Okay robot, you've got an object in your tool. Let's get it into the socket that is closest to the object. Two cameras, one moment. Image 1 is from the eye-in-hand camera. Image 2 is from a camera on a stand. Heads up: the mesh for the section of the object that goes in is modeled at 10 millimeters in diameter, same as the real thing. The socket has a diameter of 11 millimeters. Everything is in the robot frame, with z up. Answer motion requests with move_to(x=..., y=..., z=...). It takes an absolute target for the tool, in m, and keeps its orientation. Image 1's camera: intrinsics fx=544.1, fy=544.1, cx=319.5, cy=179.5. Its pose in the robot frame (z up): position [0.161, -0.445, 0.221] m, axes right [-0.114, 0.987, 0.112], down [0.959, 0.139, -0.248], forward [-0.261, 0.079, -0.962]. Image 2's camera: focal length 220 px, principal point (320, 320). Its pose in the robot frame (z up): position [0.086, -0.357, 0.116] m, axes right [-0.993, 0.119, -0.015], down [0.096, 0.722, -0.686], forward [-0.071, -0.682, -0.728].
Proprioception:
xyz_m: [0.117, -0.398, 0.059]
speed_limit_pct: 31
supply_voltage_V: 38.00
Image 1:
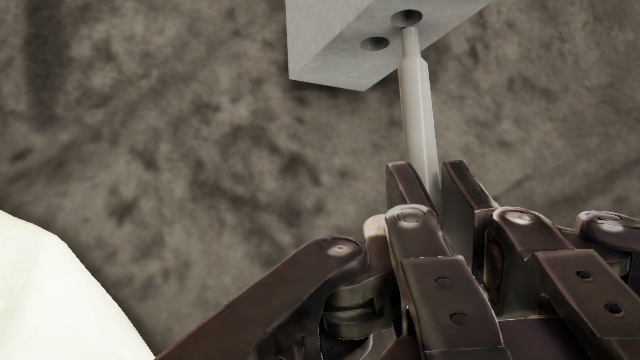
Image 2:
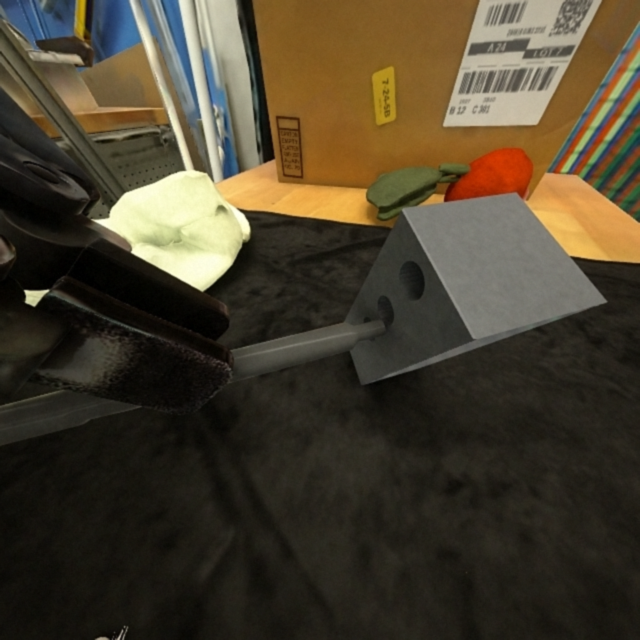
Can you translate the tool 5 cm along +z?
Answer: move_to(x=0.117, y=-0.398, z=0.109)

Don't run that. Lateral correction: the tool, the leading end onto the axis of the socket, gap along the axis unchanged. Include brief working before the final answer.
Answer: Now at [0.117, -0.398, 0.059]
Move by [0.000, -0.002, 0.006]
x: 0.117 + 0.000 = 0.117
y: -0.398 - 0.002 = -0.400
z: 0.059 + 0.006 = 0.065
Answer: move_to(x=0.117, y=-0.400, z=0.065)
